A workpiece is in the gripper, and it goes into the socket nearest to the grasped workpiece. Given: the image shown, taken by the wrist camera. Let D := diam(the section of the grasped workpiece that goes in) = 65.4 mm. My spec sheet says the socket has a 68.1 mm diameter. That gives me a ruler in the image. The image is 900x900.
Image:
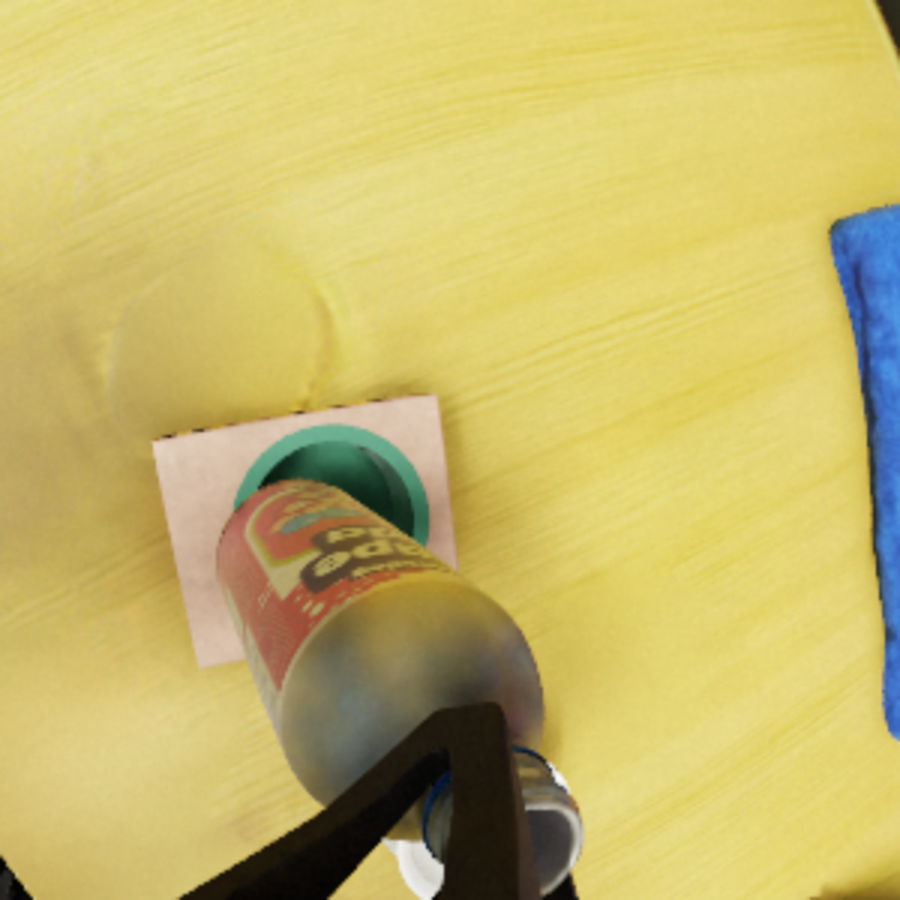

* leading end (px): [297, 559]
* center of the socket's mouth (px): [332, 525]
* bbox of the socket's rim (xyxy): [249, 441, 413, 606]
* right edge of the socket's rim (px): [414, 522]
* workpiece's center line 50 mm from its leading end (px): [327, 598]
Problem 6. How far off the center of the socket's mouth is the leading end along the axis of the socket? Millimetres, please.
Can't tell exactly from nearly end-on: roughly 0 to 32 mm. A side view would settle it.
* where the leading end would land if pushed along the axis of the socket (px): [295, 556]
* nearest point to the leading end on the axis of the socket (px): [335, 527]
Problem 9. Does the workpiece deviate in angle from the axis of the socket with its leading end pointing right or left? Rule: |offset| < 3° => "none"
left
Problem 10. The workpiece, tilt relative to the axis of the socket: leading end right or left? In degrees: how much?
left, 4°
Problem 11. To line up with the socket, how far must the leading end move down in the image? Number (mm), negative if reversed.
-12.3
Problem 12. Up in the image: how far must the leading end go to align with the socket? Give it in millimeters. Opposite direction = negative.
+12.3
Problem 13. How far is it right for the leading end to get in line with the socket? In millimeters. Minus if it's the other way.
+15.6
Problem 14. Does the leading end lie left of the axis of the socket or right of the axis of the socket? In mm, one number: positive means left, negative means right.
+15.6
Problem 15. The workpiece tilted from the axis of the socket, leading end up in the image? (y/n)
yes
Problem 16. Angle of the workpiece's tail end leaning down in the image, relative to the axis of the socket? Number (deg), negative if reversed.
+5
